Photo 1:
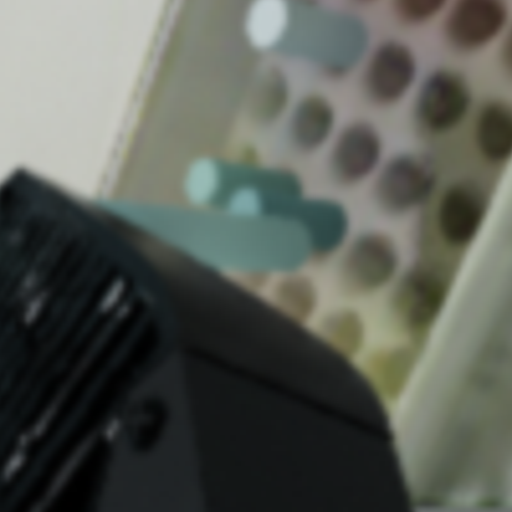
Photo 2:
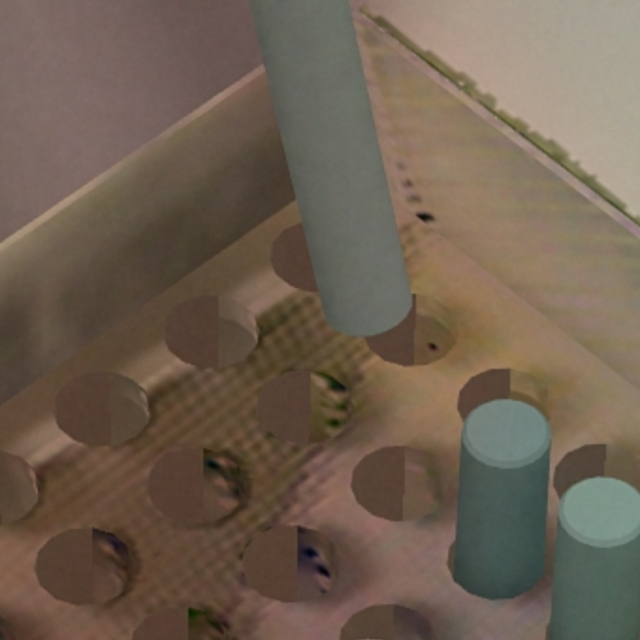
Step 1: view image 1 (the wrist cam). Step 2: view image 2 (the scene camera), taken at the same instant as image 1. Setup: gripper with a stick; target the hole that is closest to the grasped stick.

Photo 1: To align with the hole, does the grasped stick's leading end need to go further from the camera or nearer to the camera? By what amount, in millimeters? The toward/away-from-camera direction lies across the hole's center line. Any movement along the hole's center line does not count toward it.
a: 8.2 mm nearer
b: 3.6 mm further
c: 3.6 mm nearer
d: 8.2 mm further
b
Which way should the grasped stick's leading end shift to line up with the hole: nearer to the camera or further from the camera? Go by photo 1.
further
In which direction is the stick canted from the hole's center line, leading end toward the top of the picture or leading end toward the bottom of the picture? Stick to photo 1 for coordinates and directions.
up
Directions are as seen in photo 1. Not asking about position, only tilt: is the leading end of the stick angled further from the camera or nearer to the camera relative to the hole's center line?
further
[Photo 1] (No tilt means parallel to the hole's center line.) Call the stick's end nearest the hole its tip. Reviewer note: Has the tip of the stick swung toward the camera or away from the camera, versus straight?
The tip has swung 13.5° away from the camera.
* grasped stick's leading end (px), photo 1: (290, 245)
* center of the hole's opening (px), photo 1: (376, 258)
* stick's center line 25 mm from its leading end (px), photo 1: (187, 238)
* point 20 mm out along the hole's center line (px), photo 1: (284, 244)
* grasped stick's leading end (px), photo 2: (369, 310)
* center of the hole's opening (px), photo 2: (399, 483)
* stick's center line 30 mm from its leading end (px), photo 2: (309, 47)
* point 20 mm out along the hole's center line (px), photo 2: (404, 340)
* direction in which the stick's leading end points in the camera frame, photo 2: [0.12, 0.73, 0.67]
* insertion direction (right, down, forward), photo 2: [-0.08, 0.64, 0.77]
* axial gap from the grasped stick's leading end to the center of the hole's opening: 22.1 mm
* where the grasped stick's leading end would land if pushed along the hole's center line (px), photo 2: (364, 469)
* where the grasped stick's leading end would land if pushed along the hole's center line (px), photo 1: (393, 261)
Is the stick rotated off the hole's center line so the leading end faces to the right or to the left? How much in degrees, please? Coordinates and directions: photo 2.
right, 11.1°
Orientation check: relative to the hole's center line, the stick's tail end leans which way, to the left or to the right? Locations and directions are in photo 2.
left
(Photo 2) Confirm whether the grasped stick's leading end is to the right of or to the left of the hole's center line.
left
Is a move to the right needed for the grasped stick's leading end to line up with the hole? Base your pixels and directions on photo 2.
yes
